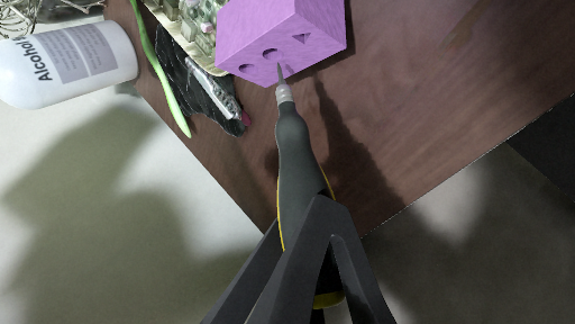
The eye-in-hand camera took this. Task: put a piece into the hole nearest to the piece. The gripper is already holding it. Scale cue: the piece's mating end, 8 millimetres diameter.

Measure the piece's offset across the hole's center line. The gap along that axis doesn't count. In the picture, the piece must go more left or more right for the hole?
More left
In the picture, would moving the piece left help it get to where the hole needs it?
Yes
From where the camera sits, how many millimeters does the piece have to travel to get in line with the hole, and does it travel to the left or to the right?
2 mm, to the left
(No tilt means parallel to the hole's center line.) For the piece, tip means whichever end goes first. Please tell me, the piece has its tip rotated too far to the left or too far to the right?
Too far to the left.
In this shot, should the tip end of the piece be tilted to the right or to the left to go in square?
It should be tilted to the right.
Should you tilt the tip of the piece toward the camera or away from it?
toward
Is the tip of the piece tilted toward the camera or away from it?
away
